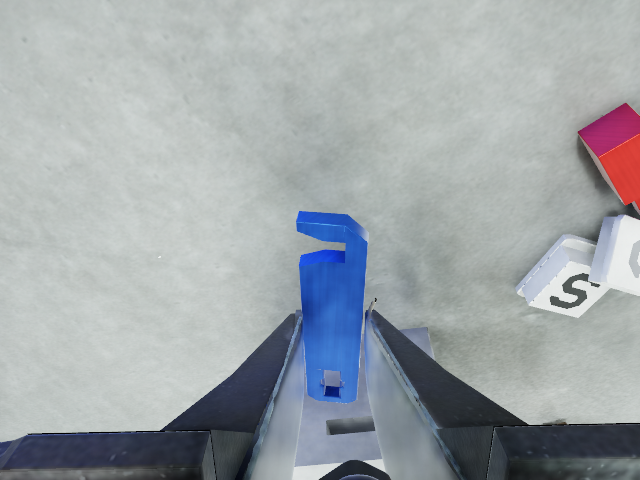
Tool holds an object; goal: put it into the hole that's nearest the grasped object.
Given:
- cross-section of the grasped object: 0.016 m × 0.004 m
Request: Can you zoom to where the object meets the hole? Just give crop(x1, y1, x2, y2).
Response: crop(250, 240, 450, 440)
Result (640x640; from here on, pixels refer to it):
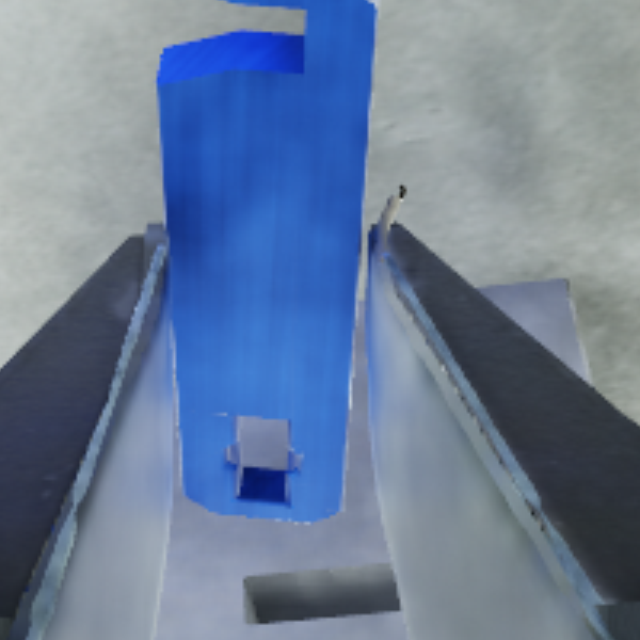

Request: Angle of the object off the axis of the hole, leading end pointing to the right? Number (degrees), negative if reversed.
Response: -7

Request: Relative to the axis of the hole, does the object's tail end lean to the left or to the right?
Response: Right
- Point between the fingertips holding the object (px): (264, 285)
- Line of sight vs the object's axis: 29°
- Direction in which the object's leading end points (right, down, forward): [0.02, 0.72, 0.69]
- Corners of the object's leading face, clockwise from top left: (202, 477), (329, 490), (326, 526), (197, 513)
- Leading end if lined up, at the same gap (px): (306, 498)

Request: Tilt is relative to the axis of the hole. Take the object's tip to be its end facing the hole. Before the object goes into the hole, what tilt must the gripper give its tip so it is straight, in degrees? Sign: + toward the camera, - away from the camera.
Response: +3°

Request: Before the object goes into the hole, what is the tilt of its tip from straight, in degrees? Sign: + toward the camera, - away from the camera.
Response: -3°
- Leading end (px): (263, 501)

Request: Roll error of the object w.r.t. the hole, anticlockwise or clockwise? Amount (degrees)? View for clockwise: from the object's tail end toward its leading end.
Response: 9° clockwise

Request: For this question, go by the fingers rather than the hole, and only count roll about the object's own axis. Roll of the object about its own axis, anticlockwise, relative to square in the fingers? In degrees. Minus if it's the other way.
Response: -8

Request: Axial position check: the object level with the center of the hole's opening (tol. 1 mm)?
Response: No
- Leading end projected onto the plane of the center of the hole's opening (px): (285, 596)
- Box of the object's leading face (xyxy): [197, 477, 329, 526]
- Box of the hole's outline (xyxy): [243, 561, 408, 625]

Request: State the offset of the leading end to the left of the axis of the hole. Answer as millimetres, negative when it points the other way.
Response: 4.3

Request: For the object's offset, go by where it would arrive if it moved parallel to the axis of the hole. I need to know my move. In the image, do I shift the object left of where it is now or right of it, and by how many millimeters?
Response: Right of it, 4.3 mm
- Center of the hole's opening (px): (324, 593)
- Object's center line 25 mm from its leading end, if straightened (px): (230, 355)
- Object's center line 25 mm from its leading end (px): (264, 362)
